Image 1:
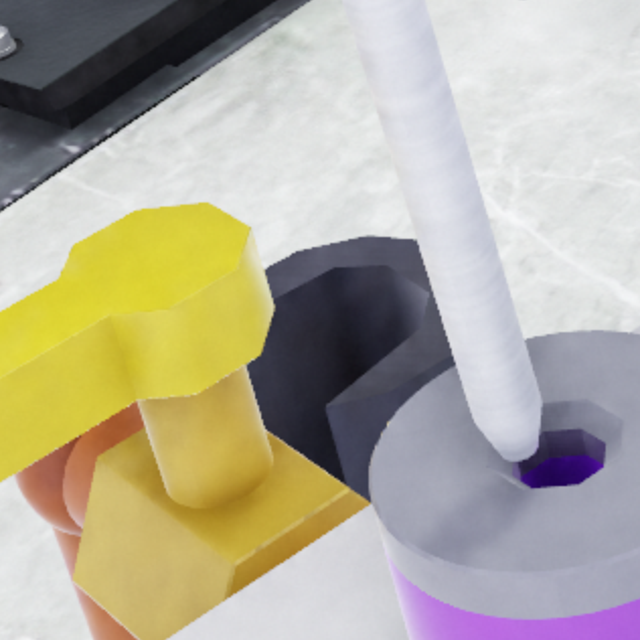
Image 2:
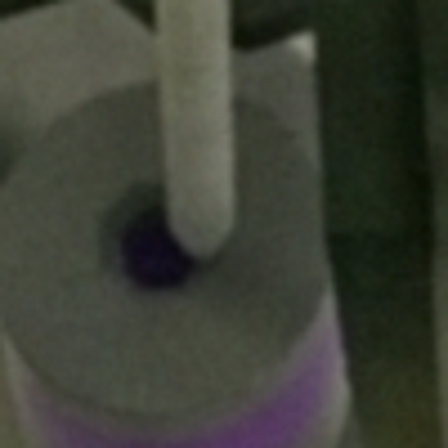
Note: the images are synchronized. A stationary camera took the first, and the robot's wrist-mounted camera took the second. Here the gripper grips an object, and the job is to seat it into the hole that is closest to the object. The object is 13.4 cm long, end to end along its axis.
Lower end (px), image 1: (520, 450)
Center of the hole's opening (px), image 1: (555, 443)
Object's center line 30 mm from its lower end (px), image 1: (415, 105)
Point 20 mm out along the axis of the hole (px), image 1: (504, 215)
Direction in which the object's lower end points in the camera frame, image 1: [0.25, 0.82, 0.52]
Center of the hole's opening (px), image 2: (159, 239)
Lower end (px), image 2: (202, 242)
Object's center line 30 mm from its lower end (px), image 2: (193, 43)
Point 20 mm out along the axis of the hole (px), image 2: (137, 103)
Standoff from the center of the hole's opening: 2.4 mm
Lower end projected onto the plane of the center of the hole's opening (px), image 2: (204, 258)
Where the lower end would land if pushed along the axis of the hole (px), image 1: (526, 477)
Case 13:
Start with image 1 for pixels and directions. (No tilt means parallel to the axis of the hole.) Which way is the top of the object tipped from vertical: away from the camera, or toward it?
toward
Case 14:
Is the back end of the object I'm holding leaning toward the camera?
Yes.
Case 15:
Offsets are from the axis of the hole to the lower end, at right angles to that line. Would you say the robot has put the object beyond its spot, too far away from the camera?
No
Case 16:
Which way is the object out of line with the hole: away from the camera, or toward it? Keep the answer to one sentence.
It is out of line toward the camera.
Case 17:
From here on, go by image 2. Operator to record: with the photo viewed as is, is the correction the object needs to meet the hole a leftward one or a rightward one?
Leftward
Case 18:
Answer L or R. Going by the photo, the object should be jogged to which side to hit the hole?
L
